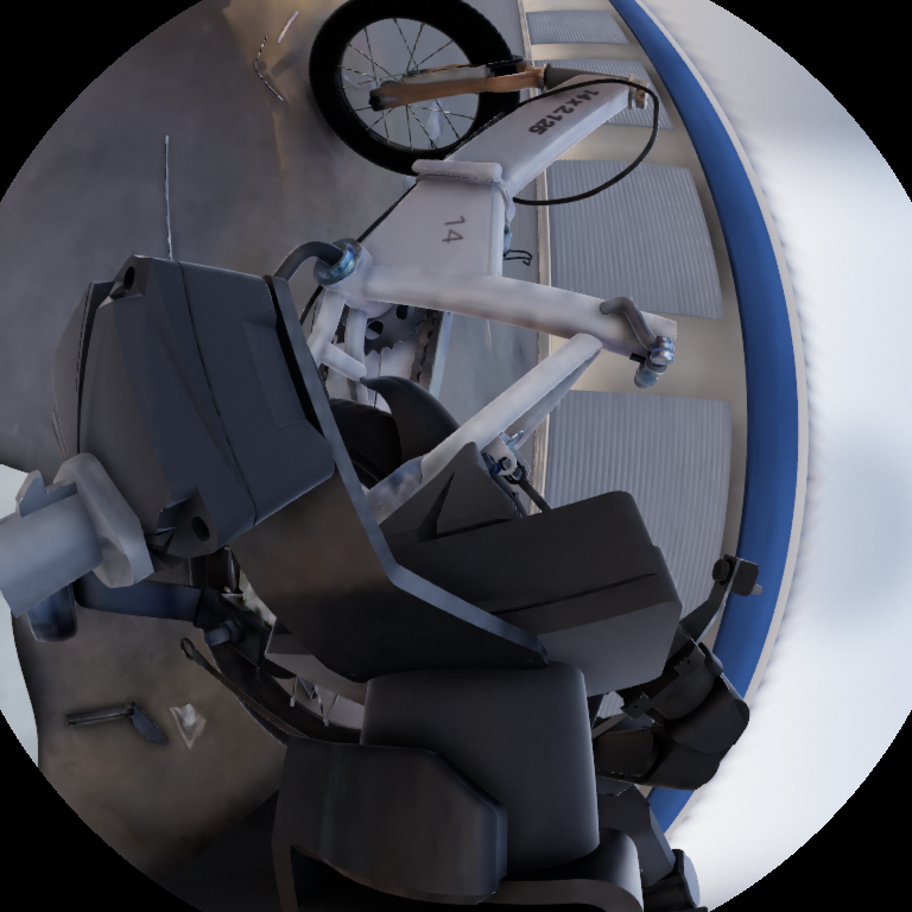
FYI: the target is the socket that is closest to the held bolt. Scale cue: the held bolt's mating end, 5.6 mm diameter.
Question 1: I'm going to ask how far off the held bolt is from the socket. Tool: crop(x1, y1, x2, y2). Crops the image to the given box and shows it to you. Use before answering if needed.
crop(430, 400, 550, 520)
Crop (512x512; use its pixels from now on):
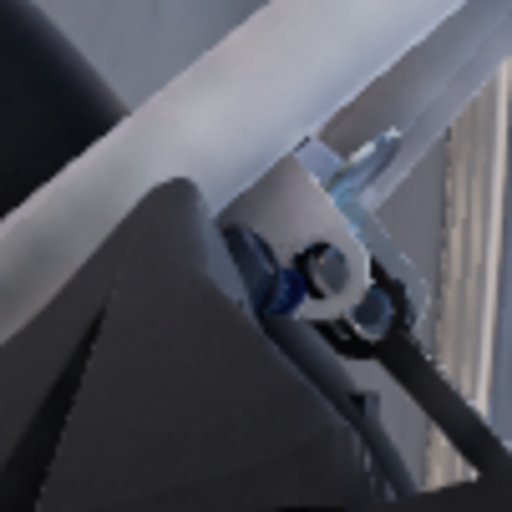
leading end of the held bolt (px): (283, 291)
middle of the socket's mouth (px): (318, 271)
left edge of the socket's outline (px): (289, 271)
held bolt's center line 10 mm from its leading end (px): (253, 283)
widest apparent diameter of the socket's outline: 59 px
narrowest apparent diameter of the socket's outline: 57 px
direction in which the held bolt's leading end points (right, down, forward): [0.45, 0.12, 0.89]
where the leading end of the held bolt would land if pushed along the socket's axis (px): (287, 292)
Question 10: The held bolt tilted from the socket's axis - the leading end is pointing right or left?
right
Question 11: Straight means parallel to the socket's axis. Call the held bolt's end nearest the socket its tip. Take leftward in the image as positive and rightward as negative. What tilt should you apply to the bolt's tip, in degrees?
10°
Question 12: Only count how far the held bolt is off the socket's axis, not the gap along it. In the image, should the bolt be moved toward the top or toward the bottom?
Top
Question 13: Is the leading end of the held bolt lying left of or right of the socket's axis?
left
